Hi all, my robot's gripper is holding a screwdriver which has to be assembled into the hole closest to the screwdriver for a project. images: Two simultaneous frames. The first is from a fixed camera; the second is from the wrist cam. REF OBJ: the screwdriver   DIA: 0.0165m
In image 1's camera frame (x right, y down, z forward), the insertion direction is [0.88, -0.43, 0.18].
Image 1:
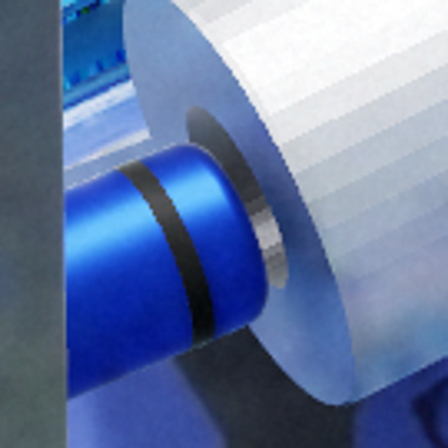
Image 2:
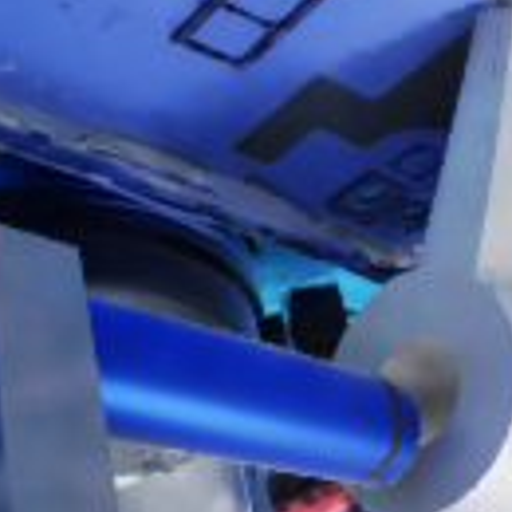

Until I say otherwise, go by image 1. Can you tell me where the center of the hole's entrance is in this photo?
[236, 196]

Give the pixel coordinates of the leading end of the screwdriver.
[233, 224]

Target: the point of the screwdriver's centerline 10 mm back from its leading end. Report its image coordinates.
[126, 269]

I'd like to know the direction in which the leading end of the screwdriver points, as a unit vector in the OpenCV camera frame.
[0.91, -0.37, 0.19]

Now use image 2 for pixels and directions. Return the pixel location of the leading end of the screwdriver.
[383, 434]

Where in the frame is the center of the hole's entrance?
[415, 391]

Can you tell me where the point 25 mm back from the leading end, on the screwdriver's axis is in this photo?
[273, 408]

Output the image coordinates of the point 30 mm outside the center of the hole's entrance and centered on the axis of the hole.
[277, 349]

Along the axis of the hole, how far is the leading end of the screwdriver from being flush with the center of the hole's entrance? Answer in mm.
3.2 mm

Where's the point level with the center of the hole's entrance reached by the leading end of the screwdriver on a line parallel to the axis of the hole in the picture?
[397, 437]

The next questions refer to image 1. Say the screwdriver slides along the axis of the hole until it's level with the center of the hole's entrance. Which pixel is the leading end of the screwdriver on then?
[266, 208]

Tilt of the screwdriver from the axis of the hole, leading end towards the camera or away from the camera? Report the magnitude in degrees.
1° away

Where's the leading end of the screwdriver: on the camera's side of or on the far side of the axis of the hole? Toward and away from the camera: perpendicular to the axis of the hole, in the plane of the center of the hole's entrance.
Camera's side
